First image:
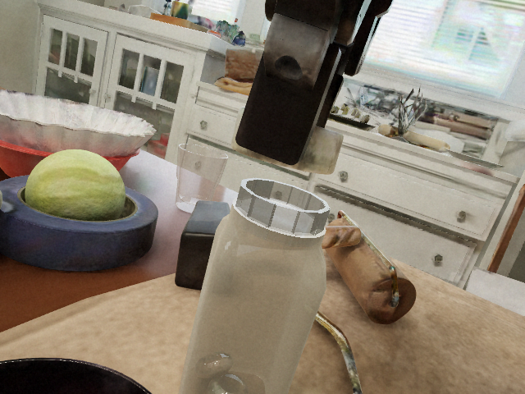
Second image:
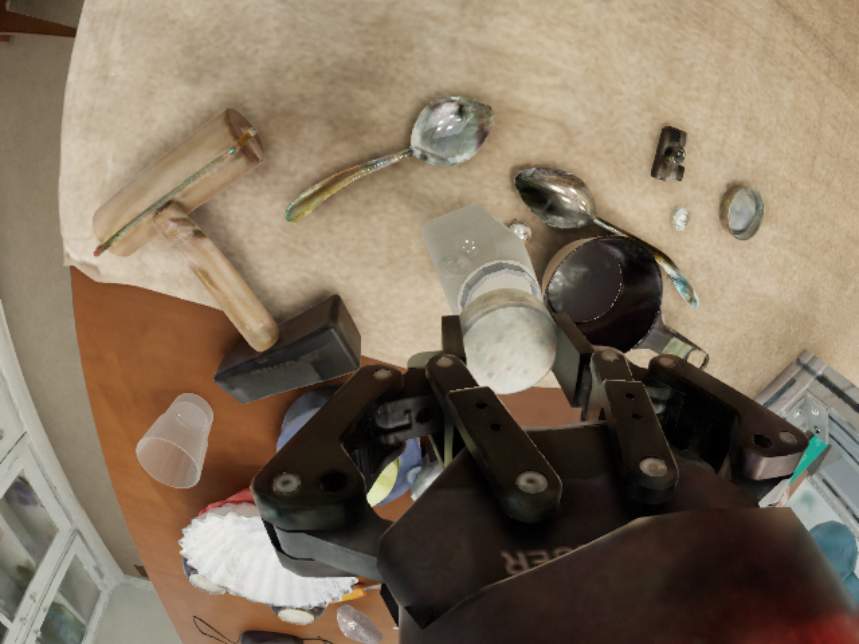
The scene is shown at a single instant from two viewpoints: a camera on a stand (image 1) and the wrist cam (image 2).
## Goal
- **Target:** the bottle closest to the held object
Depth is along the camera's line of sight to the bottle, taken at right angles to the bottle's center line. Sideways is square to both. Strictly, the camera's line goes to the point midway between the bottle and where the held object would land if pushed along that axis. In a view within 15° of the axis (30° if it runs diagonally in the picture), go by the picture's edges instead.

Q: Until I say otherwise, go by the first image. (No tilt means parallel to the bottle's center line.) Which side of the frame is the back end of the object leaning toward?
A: Left

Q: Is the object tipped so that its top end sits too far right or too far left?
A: left

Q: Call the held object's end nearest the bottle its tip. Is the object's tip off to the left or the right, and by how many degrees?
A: The right, 2°

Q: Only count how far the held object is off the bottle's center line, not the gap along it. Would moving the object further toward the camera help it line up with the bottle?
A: Yes

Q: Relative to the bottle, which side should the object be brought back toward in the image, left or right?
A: Right

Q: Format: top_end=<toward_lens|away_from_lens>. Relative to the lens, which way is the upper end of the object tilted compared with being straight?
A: top_end=away_from_lens
